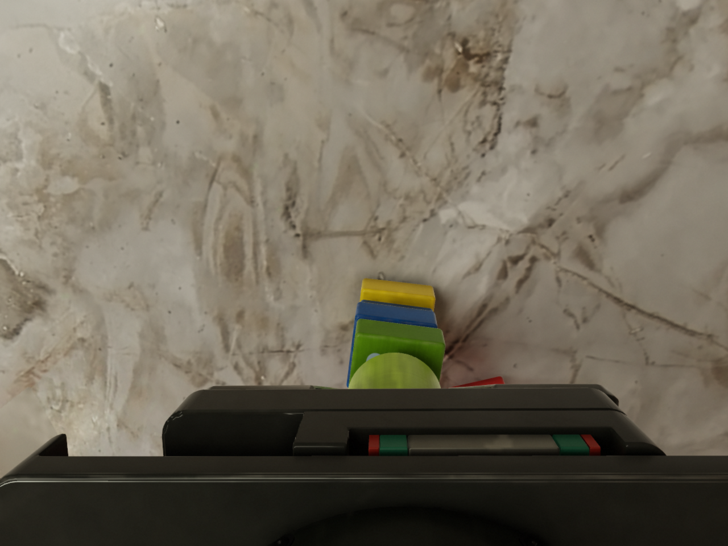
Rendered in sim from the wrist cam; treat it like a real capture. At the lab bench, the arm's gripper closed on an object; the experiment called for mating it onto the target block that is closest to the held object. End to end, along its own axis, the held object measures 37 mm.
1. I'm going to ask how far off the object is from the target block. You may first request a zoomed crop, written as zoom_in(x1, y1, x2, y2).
zoom_in(280, 290, 490, 500)
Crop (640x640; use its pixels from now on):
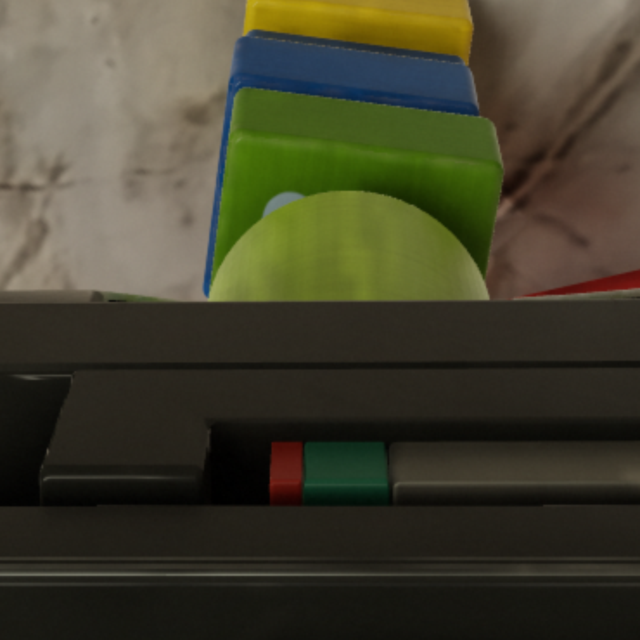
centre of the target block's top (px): (349, 274)
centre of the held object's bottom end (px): (348, 326)
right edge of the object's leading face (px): (492, 325)
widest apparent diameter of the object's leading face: 287 px
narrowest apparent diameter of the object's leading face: 273 px
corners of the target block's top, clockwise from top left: (228, 131), (504, 163), (464, 410), (200, 379)
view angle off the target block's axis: 27°
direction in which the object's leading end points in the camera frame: [0.04, -0.15, 0.99]
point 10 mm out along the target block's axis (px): (349, 320)

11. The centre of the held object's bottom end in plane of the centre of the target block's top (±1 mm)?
no
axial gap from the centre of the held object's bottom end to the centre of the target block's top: 10.9 mm
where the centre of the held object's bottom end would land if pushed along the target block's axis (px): (347, 275)

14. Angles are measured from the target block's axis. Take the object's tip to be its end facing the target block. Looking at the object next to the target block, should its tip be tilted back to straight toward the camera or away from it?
Its tip should be tilted back toward the camera.
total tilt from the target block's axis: 9°
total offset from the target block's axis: 0.3 mm
